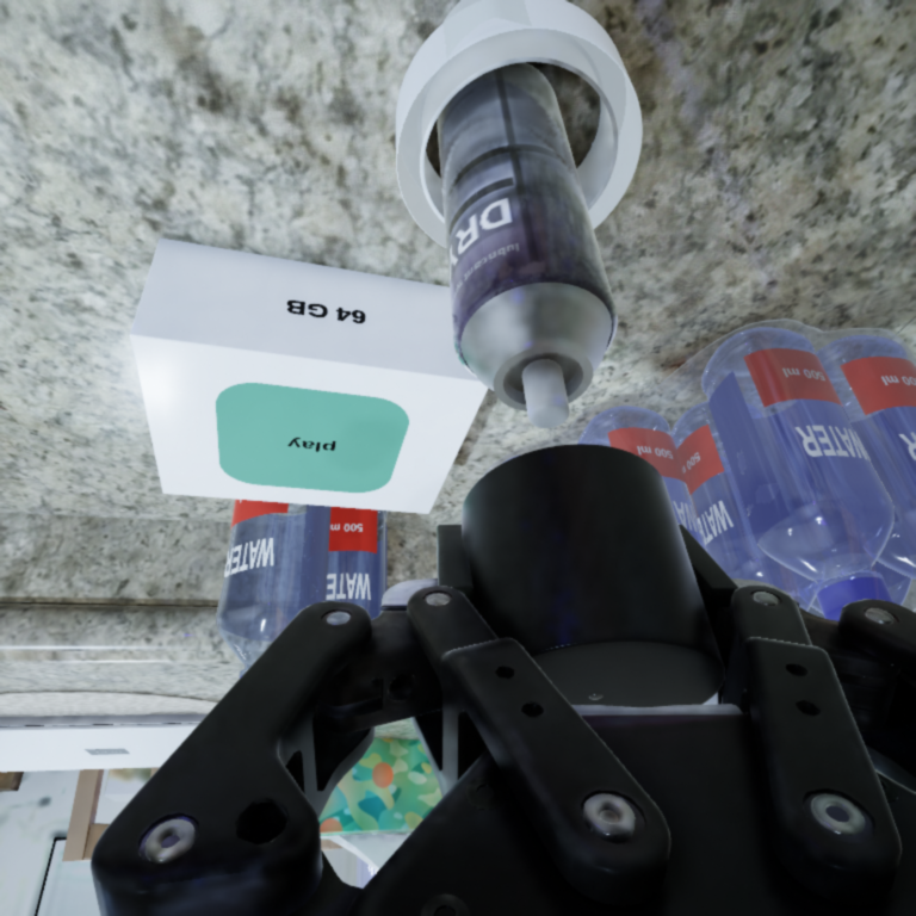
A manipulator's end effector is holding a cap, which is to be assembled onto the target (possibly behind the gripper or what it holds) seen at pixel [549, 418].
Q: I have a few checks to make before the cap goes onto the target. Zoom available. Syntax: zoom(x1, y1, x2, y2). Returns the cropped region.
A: zoom(300, 260, 760, 720)
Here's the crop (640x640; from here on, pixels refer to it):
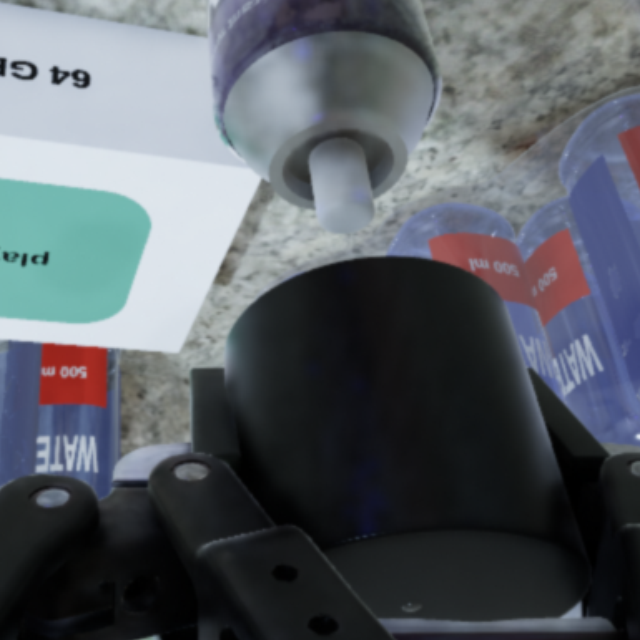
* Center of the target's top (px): (347, 219)
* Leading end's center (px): (365, 350)
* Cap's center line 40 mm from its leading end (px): (404, 564)
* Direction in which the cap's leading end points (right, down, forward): [-0.04, -0.75, 0.66]
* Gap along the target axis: 33.2 mm
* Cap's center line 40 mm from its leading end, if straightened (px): (404, 575)
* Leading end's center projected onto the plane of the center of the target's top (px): (340, 206)

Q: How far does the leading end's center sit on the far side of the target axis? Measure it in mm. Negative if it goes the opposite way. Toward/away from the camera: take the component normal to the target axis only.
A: -4.9

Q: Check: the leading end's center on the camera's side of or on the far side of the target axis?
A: Camera's side

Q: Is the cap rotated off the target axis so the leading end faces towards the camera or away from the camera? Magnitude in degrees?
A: Away, 7.7°
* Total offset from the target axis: 5.0 mm
